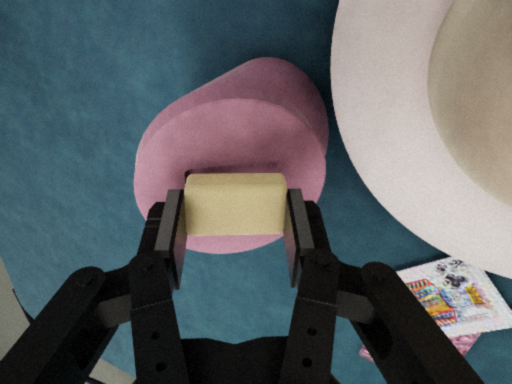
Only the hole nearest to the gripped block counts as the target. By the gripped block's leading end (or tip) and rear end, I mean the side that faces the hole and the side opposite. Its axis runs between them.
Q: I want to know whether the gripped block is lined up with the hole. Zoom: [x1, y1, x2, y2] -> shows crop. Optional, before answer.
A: [150, 120, 320, 290]
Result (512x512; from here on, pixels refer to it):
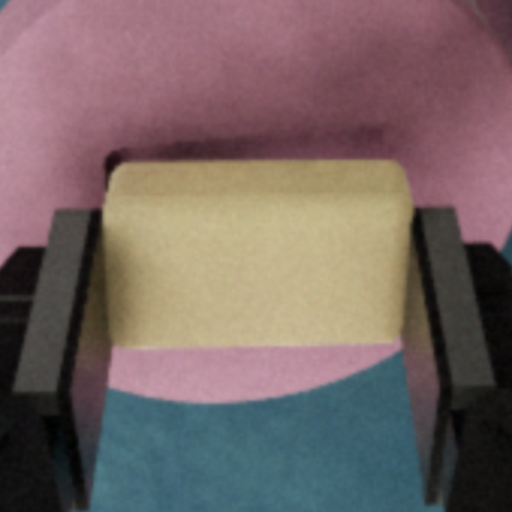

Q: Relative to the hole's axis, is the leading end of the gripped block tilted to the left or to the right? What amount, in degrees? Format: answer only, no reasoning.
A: 6° right

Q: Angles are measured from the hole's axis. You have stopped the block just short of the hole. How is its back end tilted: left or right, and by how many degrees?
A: Left, 6°

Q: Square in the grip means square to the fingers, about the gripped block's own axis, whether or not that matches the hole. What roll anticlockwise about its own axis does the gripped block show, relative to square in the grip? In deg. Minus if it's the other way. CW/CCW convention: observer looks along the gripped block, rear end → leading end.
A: 0

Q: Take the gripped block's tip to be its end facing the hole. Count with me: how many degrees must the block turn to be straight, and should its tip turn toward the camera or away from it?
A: 12 degrees, toward the camera.

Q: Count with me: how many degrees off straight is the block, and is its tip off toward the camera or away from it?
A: 12 degrees, away from the camera.

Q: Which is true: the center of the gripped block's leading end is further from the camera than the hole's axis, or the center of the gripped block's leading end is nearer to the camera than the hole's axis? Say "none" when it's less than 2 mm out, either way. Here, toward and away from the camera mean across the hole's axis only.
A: nearer

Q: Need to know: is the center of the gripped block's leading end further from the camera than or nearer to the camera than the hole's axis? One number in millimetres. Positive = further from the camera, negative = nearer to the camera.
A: -3

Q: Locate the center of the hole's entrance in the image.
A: (252, 206)

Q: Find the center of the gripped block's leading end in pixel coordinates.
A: (257, 227)

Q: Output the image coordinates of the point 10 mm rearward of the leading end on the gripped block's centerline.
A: (257, 261)

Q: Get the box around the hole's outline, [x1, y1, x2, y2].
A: [97, 120, 398, 286]

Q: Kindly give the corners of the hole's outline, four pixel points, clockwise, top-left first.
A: (97, 150), (398, 120), (390, 254), (115, 286)

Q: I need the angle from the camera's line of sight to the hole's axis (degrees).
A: 39

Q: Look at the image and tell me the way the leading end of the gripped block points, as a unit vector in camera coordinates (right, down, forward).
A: [-0.05, -0.48, 0.88]

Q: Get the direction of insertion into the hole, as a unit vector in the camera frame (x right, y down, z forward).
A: [-0.18, -0.62, 0.76]

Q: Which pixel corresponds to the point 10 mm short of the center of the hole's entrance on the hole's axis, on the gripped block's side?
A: (262, 246)

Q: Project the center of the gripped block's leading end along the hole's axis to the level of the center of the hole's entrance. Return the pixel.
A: (249, 191)

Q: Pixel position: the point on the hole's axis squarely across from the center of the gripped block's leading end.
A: (261, 242)
